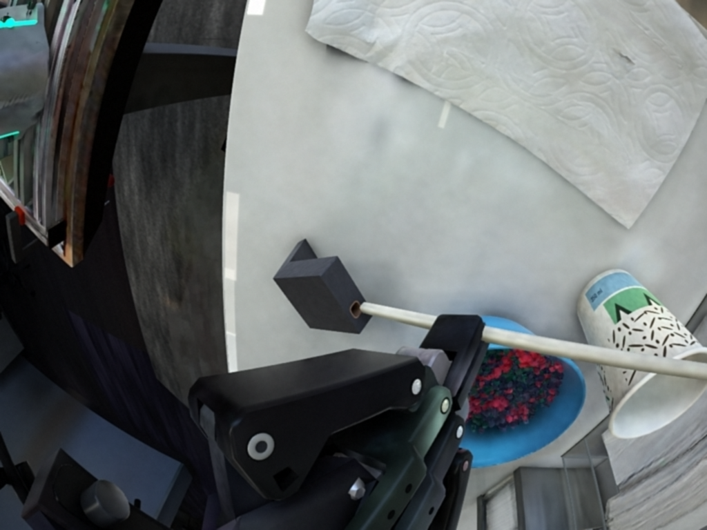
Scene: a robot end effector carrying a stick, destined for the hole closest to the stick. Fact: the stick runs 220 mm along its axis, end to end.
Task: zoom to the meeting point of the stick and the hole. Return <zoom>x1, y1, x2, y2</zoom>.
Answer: <zoom>310, 250, 410, 350</zoom>
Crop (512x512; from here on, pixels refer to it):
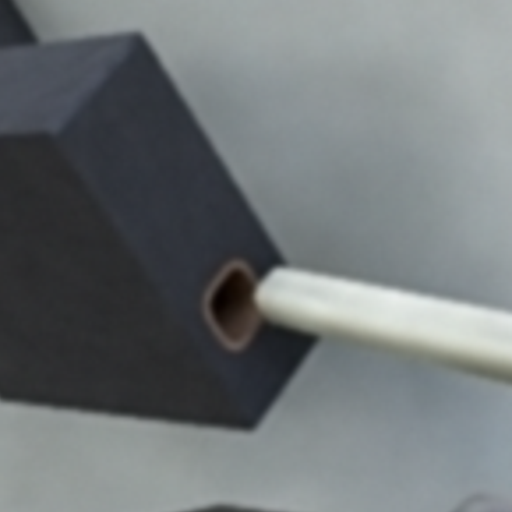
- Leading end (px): (274, 294)
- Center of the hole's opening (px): (236, 305)
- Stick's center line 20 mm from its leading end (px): (388, 321)
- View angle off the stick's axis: 38 deg
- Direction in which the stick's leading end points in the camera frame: [-0.57, -0.04, 0.82]
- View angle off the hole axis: 46 deg
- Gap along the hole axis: 3 mm
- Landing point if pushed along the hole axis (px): (254, 294)
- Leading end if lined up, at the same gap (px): (255, 306)

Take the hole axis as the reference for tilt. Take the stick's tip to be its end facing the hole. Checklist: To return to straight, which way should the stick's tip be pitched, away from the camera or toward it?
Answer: The tip should be pitched 9° toward the camera.

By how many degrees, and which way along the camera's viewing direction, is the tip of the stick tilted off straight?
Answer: 9° away from the camera

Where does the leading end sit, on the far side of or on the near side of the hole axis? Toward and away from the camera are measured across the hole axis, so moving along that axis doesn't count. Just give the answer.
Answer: Far side

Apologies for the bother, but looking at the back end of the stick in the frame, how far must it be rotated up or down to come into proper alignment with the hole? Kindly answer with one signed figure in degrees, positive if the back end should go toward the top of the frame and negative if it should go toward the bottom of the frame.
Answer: +7°

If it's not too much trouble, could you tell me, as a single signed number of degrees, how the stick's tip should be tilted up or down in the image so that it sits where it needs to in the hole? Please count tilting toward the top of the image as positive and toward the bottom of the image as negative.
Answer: -7°
